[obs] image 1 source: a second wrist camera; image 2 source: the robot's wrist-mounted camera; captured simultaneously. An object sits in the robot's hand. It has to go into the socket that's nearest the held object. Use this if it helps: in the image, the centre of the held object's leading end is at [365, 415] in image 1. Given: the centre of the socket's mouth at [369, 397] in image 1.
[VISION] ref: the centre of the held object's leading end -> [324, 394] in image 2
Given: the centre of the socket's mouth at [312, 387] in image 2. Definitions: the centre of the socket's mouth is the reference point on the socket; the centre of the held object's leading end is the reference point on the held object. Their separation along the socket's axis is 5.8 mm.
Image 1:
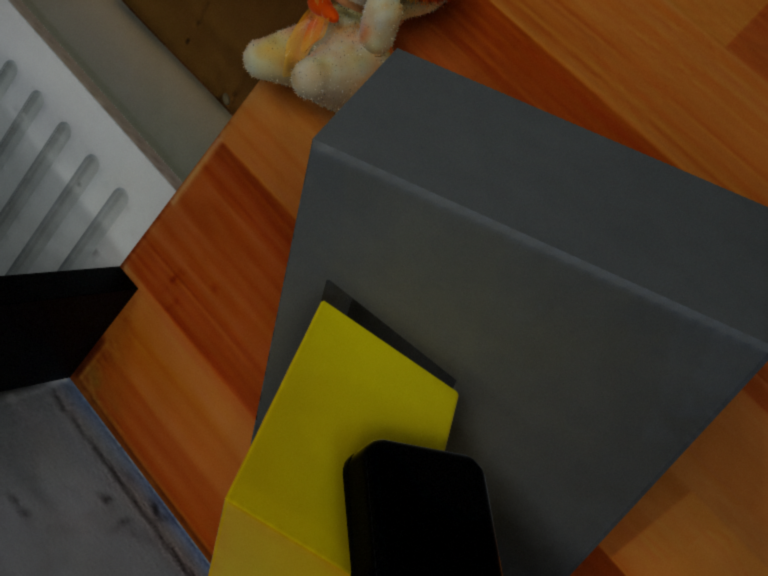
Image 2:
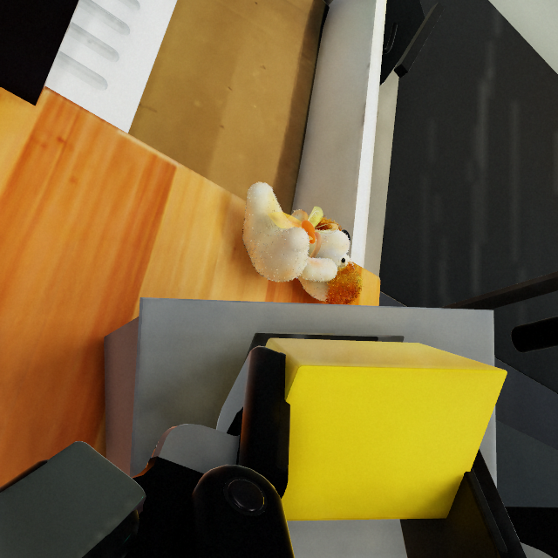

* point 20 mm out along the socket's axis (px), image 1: [324, 478]
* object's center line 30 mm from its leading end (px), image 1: [313, 559]
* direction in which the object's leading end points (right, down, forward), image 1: [0.25, -0.62, 0.75]
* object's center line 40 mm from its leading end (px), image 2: [377, 443]
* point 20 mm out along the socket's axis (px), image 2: [327, 394]
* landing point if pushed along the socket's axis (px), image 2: [320, 391]
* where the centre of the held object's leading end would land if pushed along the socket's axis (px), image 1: [377, 393]

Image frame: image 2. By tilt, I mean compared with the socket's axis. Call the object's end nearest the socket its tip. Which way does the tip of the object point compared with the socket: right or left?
Left

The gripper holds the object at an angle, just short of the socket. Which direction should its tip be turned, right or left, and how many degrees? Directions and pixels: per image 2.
Right, 3 degrees

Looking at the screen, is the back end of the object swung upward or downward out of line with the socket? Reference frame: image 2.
downward

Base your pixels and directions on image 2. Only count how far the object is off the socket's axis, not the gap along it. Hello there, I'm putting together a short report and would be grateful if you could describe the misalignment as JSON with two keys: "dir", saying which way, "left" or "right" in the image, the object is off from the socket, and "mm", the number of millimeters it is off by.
{"dir": "right", "mm": 2.2}

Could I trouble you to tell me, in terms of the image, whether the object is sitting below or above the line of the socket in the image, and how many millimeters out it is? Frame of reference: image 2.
Below, 1.3 mm

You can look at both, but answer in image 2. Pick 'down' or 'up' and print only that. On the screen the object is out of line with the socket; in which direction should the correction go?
up

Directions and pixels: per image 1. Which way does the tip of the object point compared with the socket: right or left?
Left

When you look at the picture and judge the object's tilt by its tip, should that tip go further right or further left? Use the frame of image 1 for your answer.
The tip should go further right.
